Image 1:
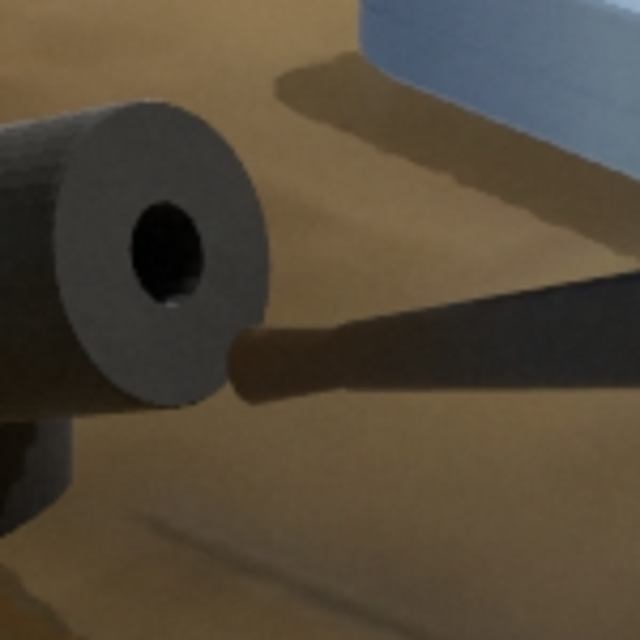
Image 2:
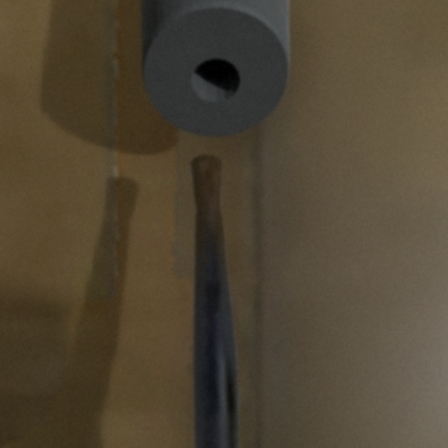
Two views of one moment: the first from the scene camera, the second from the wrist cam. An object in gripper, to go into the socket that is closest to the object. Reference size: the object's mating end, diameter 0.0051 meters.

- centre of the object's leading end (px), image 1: (253, 366)
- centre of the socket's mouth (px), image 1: (167, 253)
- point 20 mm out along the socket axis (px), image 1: (401, 221)
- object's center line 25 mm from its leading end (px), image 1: (571, 338)
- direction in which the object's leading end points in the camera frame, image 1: [-0.81, 0.09, 0.57]
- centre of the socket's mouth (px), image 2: (215, 81)
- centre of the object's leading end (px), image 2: (206, 166)
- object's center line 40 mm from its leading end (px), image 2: (213, 421)
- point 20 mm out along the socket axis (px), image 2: (218, 223)
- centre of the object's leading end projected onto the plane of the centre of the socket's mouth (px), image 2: (205, 125)
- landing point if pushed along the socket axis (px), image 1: (183, 372)

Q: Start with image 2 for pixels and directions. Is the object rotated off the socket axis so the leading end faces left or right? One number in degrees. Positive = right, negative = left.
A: -1

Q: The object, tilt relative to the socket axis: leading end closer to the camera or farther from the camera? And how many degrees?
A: 0°

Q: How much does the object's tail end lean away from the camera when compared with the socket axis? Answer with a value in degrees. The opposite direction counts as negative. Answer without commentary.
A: 0

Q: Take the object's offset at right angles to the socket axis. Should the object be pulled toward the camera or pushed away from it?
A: pulled
